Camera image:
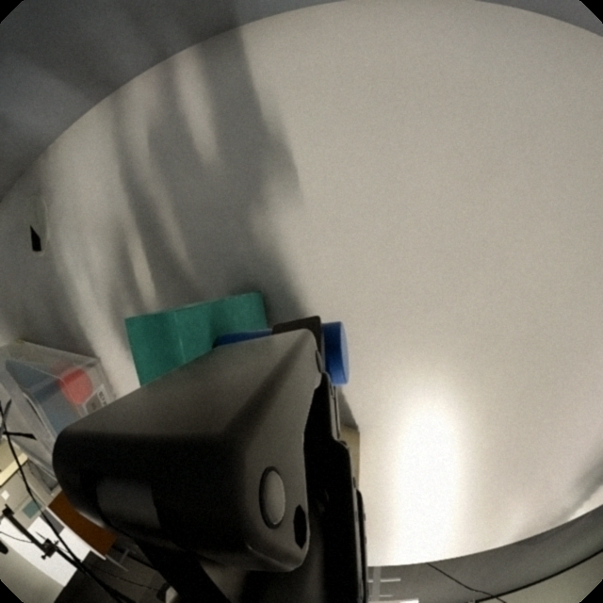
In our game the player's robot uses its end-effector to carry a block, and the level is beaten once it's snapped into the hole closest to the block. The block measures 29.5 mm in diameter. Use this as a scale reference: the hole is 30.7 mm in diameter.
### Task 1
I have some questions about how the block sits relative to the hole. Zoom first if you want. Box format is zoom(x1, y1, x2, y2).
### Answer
zoom(170, 260, 370, 460)
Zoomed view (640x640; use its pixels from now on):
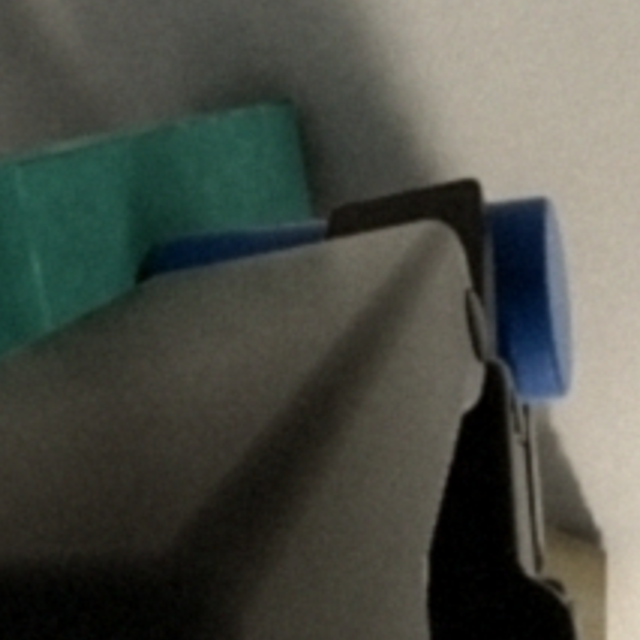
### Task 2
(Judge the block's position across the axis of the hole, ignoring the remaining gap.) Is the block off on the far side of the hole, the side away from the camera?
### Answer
No
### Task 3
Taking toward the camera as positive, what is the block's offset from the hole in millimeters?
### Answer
2 mm
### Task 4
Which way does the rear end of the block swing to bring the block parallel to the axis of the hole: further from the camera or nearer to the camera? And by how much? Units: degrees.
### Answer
0°
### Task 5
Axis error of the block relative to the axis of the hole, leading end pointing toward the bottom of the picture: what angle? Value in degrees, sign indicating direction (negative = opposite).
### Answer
0
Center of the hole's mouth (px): (181, 326)
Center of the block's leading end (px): (188, 325)
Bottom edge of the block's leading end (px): (195, 415)
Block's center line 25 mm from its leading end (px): (331, 316)
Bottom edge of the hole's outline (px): (188, 418)
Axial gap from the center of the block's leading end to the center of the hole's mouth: 3 mm
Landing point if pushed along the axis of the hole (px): (174, 326)
